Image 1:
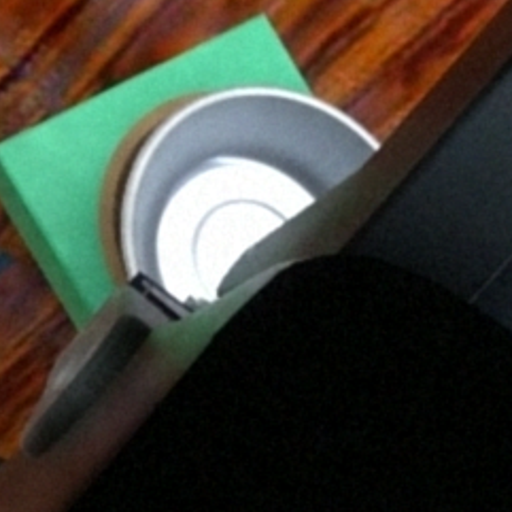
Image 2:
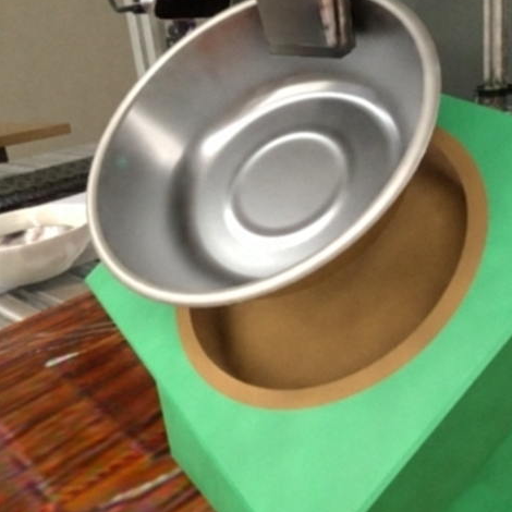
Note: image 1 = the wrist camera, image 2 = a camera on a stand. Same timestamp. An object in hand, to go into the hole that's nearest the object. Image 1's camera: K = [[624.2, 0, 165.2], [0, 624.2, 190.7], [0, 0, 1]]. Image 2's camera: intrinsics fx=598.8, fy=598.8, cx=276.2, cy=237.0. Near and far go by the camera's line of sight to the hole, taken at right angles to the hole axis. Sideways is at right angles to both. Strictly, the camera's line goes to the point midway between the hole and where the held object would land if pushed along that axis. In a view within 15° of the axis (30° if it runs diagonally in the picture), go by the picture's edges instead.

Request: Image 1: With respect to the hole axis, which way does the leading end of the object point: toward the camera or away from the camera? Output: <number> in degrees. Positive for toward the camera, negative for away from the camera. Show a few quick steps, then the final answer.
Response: If it were straight, the object would be seen about 29° from end-on
It's seen about 28° from end-on
Its tail end leans 29 - 28 = 1° toward the camera, so its leading end points away from the camera
So: -1
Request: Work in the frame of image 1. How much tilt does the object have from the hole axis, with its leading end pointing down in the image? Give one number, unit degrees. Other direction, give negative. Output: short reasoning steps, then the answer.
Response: Leading end at (249, 257)
10 mm back along its center line: (266, 248)
If it were straight, that would be at (268, 253)
The difference has a component of 5.3 px up in the image
At about 4.19 px/mm, that's 5.3 / 4.19 = 1.3 mm
Its tail end leans asin(1.3 / 10) = 7° that way, so its leading end points down in the image
So: 7
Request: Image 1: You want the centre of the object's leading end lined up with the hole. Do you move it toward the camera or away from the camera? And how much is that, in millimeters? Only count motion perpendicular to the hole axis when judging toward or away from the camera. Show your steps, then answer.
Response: Image 1: leading end at (249, 257), hole at (232, 222)
Image 2: leading end at (288, 184), hole at (312, 242)
Let g be the gap along the axis, d the offset away from image 1's camera, and s the offset downward in image 1
s ≈ 10.2 mm
In image 1 it looks 0.7 mm out along the axis: 0.47 g + 0.88 d - 0.06 s = 0.7
In image 2 it looks 13.4 mm out along the axis: 0.71 g + 0.05 d + 0.71 s = 13.4
Solving: g = 8.9 mm, d = -3.3 mm
So: Away, 3.3 mm
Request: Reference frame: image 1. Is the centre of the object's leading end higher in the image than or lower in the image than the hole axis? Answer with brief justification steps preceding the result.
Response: Leading end at (249, 257), hole at (232, 222)
Gap along the axis ≈ 9.1 mm
Pushed straight in, it lands at (233, 261)
Its miss has a component of 37.9 px down in the image
Scale that way ≈ 3.72 px/mm
Offset = 37.9 / 3.72 = 10.2 mm
So: Lower
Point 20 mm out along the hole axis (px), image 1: (269, 208)
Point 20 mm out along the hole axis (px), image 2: (266, 188)
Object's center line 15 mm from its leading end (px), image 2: (257, 143)
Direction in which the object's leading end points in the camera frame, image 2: [0.43, 0.48, 0.77]
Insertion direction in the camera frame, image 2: [0.50, 0.54, 0.68]
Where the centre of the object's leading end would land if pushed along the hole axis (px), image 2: (307, 207)
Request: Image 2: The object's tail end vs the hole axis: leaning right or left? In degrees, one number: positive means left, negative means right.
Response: -1
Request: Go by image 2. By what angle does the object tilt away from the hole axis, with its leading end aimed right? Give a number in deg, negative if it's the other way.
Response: -1
